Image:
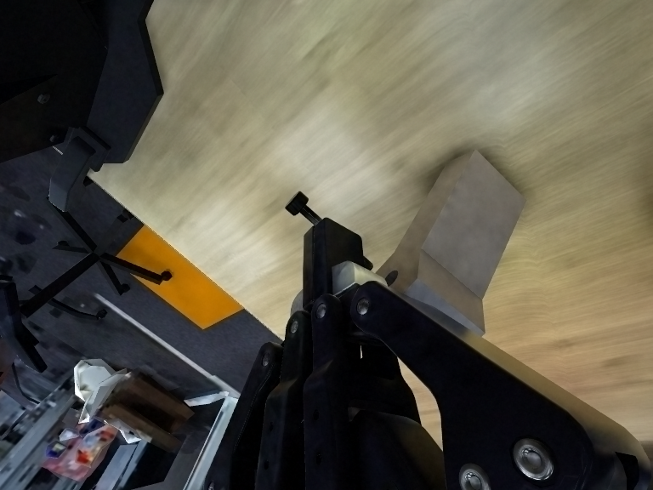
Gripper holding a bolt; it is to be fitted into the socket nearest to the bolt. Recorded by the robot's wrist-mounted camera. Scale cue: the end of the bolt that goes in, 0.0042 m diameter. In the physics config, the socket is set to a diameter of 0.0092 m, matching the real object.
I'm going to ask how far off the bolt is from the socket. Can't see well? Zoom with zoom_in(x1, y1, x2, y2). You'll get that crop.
zoom_in(340, 240, 440, 340)
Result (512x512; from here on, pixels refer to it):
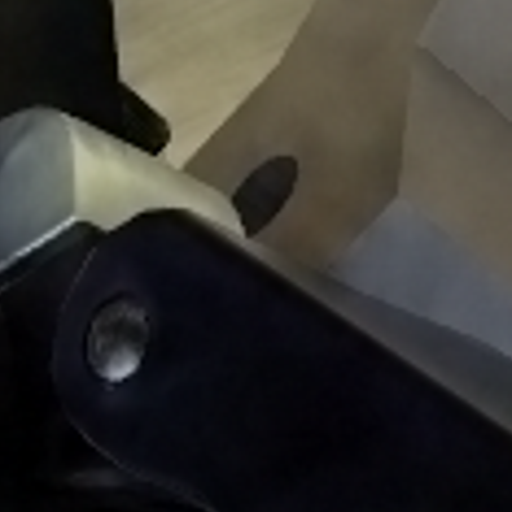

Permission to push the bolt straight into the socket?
Not yet. Swing the bolt's tail end 3 degrees down in the image, pivoting on its leading end. Shift the bolt 1.8 mm up in the image and 4.9 mm closer to the camera. Then slide it straight in.
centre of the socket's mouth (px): [259, 197]
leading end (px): [158, 144]
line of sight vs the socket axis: 64 degrees
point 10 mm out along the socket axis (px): [174, 131]
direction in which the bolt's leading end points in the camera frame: [0.73, 0.63, 0.26]
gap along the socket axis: 8.4 mm
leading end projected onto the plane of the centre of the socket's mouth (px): [227, 198]
